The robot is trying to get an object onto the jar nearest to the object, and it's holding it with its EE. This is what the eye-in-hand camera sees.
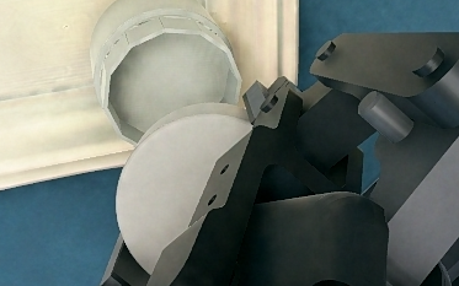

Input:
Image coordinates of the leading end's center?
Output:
(213, 188)
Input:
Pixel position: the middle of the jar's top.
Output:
(174, 94)
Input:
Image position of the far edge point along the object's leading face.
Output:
(240, 267)
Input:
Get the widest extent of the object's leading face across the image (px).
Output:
176 px
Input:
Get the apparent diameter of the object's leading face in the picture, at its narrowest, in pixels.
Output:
167 px
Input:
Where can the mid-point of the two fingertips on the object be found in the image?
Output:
(213, 176)
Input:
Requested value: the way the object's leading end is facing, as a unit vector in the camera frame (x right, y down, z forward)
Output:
[0.06, -0.13, 0.99]
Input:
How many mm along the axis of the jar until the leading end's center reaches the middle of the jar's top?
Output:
29.5 mm
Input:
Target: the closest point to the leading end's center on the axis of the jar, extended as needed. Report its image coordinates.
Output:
(191, 138)
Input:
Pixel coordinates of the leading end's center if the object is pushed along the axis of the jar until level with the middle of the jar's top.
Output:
(193, 139)
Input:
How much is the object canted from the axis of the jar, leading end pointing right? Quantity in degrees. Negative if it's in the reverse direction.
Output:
10
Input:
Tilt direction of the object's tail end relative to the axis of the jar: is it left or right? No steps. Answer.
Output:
left
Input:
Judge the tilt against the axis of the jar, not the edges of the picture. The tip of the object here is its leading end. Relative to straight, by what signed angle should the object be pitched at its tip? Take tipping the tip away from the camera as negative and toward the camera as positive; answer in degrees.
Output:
+20°
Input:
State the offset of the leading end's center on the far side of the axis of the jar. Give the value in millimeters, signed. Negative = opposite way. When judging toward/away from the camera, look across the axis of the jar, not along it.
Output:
19.5
